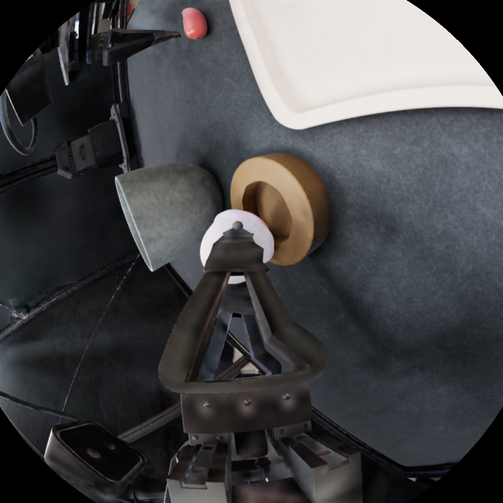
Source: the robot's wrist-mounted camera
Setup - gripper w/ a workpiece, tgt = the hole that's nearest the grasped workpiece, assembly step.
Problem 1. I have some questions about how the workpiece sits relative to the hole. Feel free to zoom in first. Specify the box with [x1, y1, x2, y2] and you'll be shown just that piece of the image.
[200, 150, 340, 290]
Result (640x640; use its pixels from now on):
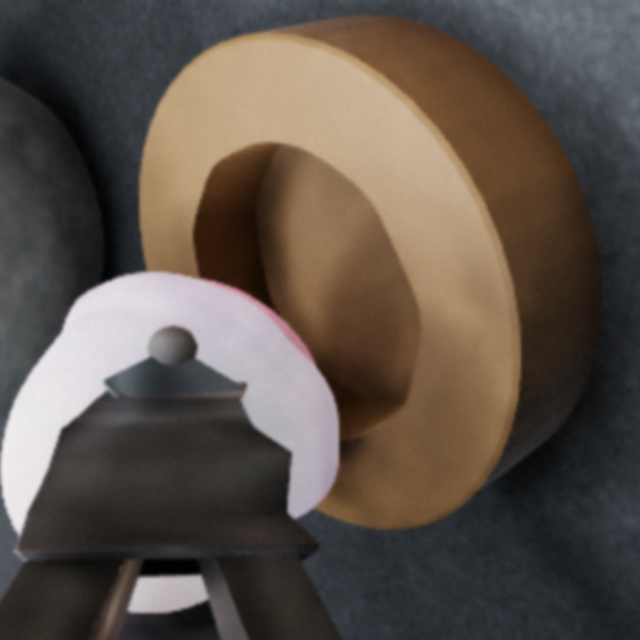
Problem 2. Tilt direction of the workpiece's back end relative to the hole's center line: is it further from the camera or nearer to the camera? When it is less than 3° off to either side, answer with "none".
nearer
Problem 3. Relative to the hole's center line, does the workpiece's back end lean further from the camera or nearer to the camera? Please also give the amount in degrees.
nearer, 7°
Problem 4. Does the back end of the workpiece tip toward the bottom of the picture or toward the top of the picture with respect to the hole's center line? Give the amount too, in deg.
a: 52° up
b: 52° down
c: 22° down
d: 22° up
c
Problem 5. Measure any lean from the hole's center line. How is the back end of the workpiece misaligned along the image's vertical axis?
Tilted down
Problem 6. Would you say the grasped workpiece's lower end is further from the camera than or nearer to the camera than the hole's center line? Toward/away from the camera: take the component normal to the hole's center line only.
further
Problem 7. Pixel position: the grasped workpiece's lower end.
[229, 359]
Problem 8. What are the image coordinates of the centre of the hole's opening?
[295, 296]
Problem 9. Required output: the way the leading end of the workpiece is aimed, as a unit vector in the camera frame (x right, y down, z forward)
[0.47, -0.71, 0.53]
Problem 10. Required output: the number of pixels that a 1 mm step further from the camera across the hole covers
4.1
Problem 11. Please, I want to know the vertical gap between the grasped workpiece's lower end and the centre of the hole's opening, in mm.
8.1 mm
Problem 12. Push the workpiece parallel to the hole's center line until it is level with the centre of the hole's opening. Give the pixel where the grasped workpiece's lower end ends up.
[266, 340]
